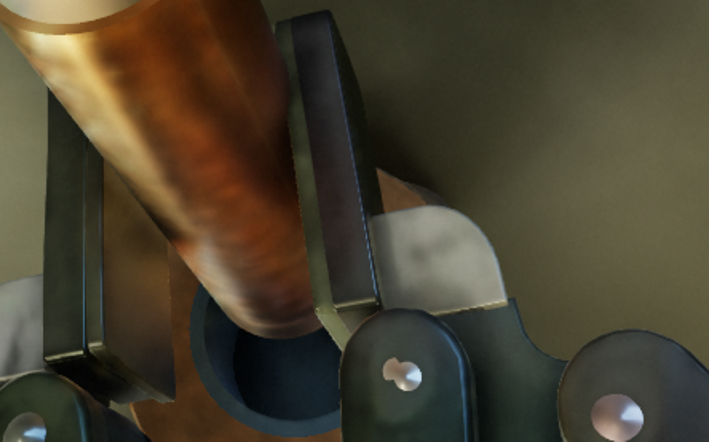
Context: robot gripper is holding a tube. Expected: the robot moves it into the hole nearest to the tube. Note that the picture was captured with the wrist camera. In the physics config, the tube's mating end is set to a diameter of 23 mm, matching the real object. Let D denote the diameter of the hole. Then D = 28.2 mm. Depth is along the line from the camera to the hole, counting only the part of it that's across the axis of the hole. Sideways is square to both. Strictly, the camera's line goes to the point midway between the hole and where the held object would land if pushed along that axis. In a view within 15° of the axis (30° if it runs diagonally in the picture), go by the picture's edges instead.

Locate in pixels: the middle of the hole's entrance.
(295, 323)

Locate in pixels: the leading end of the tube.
(284, 263)

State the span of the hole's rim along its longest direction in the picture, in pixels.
189

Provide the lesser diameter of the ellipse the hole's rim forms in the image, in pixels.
183

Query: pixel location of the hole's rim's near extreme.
(343, 406)

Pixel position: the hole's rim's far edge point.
(250, 246)

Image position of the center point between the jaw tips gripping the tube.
(208, 70)

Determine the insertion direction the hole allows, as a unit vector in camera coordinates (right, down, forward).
[0.20, 0.46, 0.86]

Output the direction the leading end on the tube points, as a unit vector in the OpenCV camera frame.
[0.24, 0.51, 0.82]

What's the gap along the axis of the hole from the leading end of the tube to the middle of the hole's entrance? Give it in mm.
4.7 mm

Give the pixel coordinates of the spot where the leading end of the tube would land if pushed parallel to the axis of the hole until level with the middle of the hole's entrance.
(289, 272)

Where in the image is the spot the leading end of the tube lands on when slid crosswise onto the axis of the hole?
(290, 315)

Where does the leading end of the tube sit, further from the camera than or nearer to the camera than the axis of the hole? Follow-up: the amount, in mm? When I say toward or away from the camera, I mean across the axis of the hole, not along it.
7.2 mm further

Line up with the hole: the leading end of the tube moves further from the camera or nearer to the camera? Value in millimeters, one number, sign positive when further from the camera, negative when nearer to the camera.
-7.2

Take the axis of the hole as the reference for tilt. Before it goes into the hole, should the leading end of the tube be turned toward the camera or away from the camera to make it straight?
away

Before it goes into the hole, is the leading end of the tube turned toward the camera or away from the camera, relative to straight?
toward
